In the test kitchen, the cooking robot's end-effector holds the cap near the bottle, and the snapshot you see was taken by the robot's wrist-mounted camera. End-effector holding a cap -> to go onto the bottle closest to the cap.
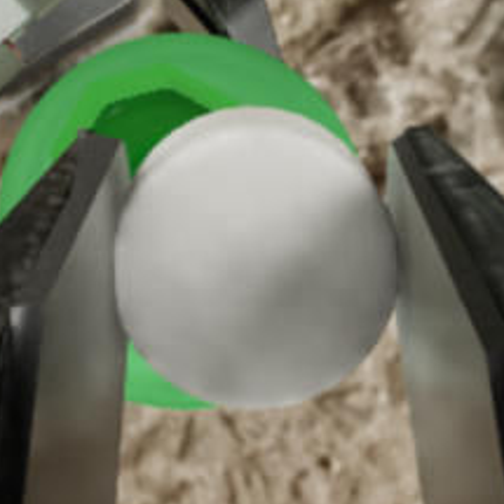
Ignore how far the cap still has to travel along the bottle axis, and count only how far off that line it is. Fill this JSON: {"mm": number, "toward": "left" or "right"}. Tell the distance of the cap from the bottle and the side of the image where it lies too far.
{"mm": 11.6, "toward": "right"}
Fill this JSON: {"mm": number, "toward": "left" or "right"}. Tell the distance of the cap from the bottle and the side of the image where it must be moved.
{"mm": 11.6, "toward": "left"}
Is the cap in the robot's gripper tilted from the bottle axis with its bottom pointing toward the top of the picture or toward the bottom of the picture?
Up
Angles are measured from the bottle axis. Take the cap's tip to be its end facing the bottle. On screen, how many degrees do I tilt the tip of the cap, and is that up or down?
16.0°, down
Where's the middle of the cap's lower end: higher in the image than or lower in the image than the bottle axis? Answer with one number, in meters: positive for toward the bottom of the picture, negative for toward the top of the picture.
0.0089
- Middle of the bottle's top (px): (152,163)
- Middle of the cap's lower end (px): (251,236)
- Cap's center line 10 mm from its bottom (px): (253,258)
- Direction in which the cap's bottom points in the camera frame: [-0.01, -0.10, 0.99]
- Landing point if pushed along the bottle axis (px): (250,238)
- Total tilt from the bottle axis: 16.0 deg
